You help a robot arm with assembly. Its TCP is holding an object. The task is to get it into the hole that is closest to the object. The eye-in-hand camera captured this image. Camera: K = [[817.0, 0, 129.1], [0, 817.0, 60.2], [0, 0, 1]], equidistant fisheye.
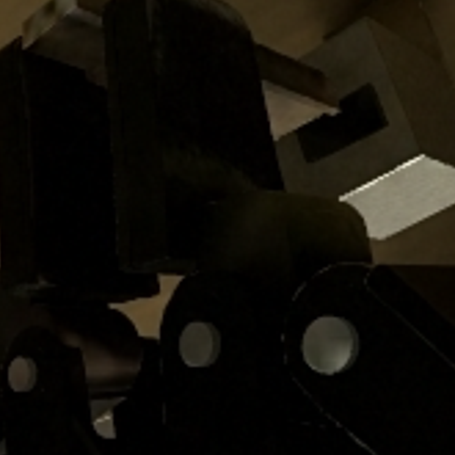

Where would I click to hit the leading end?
(302, 111)

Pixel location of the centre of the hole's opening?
(340, 125)

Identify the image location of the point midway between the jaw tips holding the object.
(114, 20)

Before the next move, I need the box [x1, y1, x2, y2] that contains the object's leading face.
[267, 75, 341, 141]

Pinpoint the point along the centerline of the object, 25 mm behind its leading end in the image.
(201, 72)

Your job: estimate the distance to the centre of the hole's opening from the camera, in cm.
15.2 cm

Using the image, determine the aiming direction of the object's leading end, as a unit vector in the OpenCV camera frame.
[0.75, 0.27, 0.60]

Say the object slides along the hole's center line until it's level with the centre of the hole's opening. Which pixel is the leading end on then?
(340, 125)

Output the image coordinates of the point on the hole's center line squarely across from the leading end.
(302, 111)

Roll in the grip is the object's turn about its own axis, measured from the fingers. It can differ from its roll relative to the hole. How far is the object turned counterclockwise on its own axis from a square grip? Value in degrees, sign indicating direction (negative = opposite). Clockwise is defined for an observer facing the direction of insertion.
1

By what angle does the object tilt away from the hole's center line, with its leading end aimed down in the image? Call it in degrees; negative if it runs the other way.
0

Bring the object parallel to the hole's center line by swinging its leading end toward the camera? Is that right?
No

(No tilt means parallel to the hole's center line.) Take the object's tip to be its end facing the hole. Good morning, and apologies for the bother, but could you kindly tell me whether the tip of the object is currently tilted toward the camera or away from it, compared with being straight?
Toward

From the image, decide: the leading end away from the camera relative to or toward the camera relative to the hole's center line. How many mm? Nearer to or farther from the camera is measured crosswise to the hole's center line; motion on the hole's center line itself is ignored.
Away, 0.1 mm
